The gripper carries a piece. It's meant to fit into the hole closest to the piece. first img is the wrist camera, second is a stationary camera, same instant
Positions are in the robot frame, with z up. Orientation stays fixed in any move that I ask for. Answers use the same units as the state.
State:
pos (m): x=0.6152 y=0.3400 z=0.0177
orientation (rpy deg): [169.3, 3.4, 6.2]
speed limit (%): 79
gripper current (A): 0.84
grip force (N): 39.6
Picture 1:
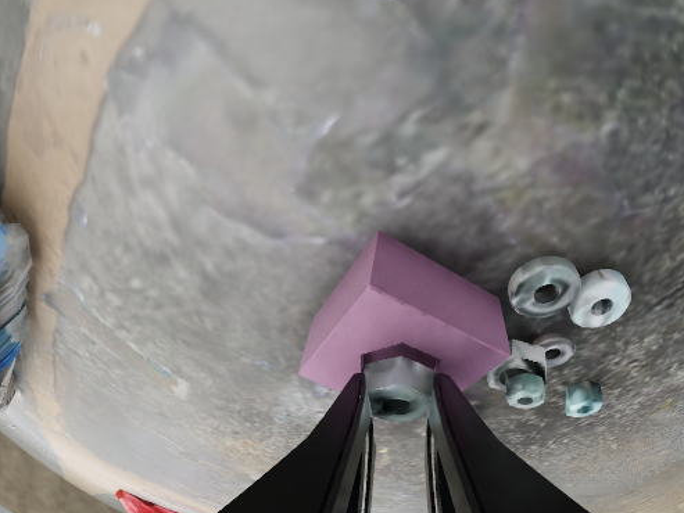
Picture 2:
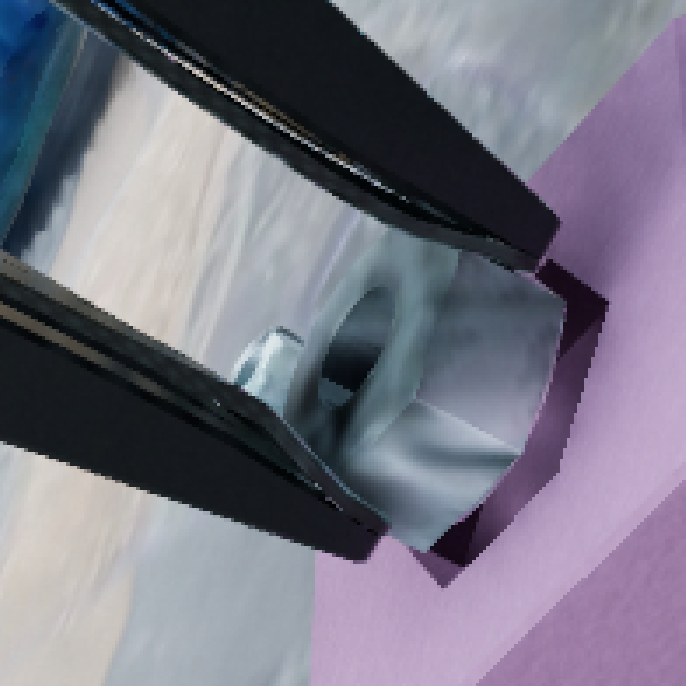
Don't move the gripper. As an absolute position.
x=0.6152 y=0.3400 z=0.0177
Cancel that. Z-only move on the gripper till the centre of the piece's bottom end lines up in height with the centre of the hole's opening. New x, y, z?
x=0.6152 y=0.3400 z=0.0161
